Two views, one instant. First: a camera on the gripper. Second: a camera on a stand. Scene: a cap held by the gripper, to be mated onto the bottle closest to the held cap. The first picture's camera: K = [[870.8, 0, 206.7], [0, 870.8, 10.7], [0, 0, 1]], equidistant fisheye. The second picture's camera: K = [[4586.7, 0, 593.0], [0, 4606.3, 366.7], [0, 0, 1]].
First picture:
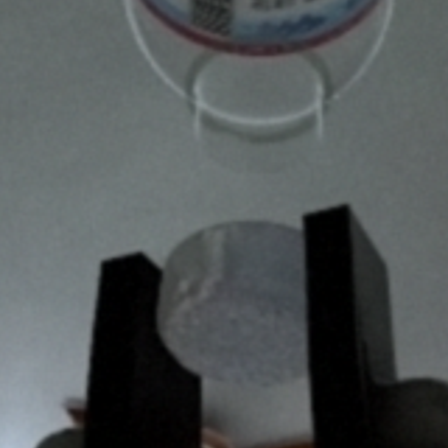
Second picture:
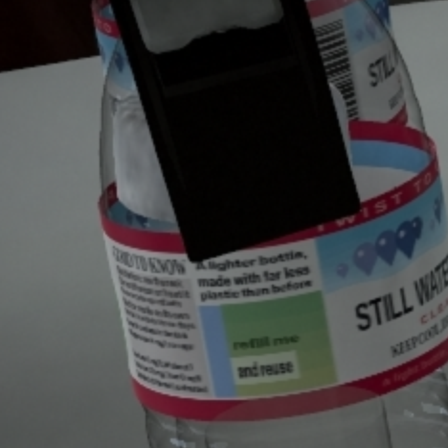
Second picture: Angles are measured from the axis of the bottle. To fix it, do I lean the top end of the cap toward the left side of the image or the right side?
Left side
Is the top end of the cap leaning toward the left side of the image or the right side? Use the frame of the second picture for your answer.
Right side
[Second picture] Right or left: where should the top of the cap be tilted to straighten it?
left
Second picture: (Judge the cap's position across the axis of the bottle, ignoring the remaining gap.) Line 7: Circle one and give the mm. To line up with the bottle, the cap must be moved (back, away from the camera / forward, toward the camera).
Forward, toward the camera, 1.1 mm
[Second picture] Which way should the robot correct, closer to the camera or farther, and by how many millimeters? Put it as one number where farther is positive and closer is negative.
-1.1 mm
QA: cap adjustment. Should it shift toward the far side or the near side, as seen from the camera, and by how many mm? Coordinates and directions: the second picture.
Near side, 1.1 mm
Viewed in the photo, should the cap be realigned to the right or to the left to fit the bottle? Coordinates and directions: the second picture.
Right
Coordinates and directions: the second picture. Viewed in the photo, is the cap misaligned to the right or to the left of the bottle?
Left
